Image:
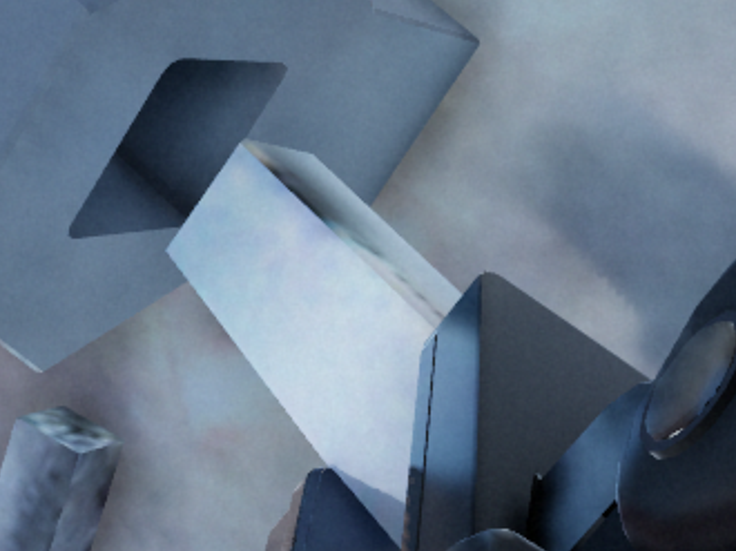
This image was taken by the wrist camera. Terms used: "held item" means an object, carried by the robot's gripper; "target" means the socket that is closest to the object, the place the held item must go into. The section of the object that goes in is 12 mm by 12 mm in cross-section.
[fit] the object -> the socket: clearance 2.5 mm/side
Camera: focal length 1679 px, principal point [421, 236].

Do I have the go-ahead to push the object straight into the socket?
Not yet. Swing the object's rear end 5.0° up in the image and 3.4° farther from the camera, pivoting on its leading end. Roll it 6.4° counterclockwise, as seen from its rear end. Then push it straight in.
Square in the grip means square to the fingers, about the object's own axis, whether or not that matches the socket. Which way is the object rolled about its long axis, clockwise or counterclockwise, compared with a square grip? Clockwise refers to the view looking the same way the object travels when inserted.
Clockwise
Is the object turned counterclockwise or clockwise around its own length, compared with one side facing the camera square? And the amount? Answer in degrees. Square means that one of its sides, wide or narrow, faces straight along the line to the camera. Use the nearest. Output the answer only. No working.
19.7° counterclockwise
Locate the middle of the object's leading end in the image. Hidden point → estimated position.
[238, 197]
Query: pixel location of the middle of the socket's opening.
[181, 148]
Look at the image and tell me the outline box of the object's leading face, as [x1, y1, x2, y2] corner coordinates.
[152, 135, 319, 253]
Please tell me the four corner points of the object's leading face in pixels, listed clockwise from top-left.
[238, 135], [319, 154], [238, 253], [152, 243]
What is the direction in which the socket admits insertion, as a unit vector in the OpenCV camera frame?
[-0.71, -0.63, 0.31]
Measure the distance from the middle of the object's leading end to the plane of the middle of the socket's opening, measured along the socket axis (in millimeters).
6
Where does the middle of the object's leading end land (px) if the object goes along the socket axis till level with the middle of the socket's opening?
[182, 146]
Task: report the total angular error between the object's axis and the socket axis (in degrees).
6.0
